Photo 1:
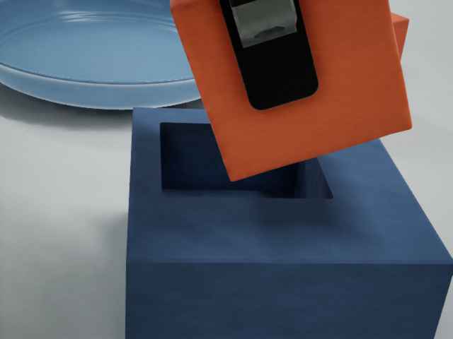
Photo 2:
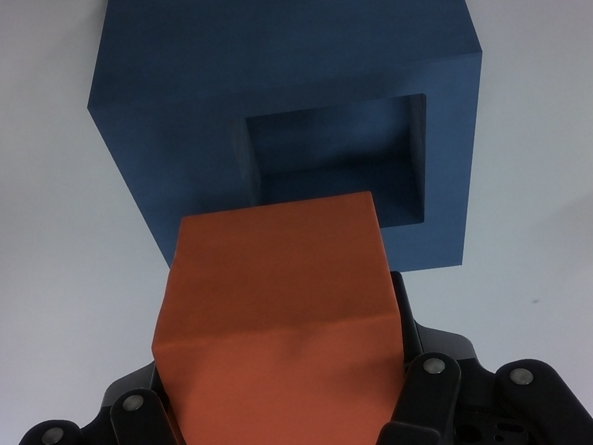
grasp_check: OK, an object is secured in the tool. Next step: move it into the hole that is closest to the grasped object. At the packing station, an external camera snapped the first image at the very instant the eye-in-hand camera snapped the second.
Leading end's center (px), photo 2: [290, 281]
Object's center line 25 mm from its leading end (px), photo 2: [291, 331]
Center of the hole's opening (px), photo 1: [240, 157]
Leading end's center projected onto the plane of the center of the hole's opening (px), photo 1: [295, 182]
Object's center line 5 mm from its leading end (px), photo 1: [302, 107]

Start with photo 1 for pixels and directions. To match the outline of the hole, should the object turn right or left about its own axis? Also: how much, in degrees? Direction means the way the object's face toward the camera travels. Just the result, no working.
0 degrees
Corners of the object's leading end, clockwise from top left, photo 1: [217, 110], [366, 66], [414, 130], [230, 183]
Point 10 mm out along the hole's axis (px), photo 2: [337, 199]

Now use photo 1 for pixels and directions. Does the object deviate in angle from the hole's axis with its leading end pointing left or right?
Right
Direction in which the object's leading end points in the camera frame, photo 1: [0.27, 0.83, 0.48]
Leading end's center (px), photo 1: [305, 119]
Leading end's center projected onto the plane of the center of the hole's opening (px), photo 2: [286, 218]

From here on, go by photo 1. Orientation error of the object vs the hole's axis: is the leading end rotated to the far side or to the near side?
Far side
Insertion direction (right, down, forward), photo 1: [-0.08, 0.87, 0.49]
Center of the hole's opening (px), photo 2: [334, 176]
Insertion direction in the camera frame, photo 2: [-0.05, -0.79, 0.61]
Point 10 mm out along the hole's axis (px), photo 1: [242, 135]

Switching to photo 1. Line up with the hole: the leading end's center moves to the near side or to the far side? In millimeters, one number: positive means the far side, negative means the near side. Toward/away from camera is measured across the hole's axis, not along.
14.6

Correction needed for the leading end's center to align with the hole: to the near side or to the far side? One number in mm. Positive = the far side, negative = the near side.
14.6
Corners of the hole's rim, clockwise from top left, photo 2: [224, 120], [426, 92], [424, 222], [262, 242]
